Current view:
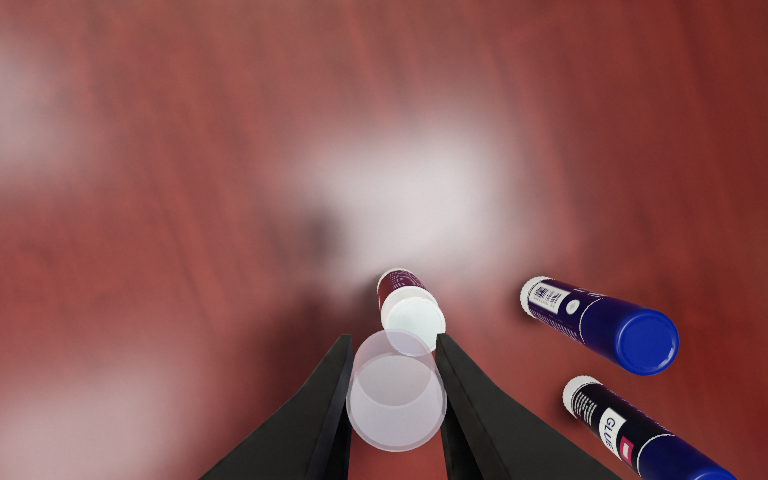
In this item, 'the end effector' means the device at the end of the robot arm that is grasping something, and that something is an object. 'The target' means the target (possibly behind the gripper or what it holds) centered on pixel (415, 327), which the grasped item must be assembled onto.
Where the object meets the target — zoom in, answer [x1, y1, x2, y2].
[270, 240, 460, 430]
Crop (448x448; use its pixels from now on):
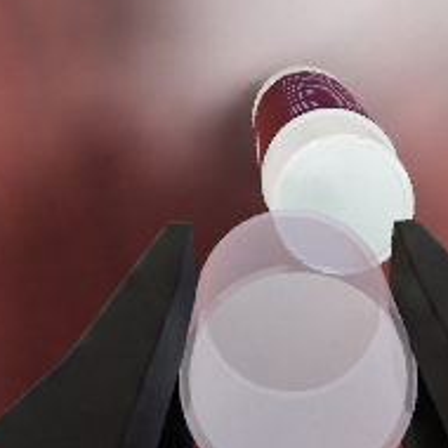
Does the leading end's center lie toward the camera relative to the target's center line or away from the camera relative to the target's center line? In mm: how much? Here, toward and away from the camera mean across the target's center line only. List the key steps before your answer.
Leading end at (292, 304), target at (343, 205)
Gap along the axis ≈ 26.0 mm
Pushed straight on, it lands at (282, 245)
Its miss has a component of 20.4 px away from the camera
Scale that way ≈ 6.28 px/mm
Offset = 20.4 / 6.28 = 3.2 mm
So: away, 3.2 mm
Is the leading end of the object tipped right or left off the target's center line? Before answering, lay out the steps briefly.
Leading end at (292, 304)
20 mm back along its center line: (297, 366)
If it were straight, that would be at (303, 368)
The difference has a component of 5.2 px left
At about 9.13 px/mm, that's 5.2 / 9.13 = 0.6 mm
Its tail end leans asin(0.6 / 20) = 2° that way, so its leading end points right
So: right
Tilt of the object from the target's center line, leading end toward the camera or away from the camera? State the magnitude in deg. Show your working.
Leading end at (292, 304)
20 mm back along its center line: (297, 366)
If it were straight, that would be at (303, 368)
The difference has a component of 4.0 px toward the camera
At about 8.93 px/mm, that's 4.0 / 8.93 = 0.4 mm
Its tail end leans asin(0.4 / 20) = 1° that way, so its leading end points away from the camera
So: away, 1°
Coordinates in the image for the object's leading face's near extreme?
(264, 212)
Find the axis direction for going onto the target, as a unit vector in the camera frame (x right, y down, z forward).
[-0.04, -0.04, 1.00]
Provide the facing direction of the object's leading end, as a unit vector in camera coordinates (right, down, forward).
[0.00, -0.03, 1.00]
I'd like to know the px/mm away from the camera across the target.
6.3
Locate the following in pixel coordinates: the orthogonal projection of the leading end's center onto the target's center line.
(366, 255)
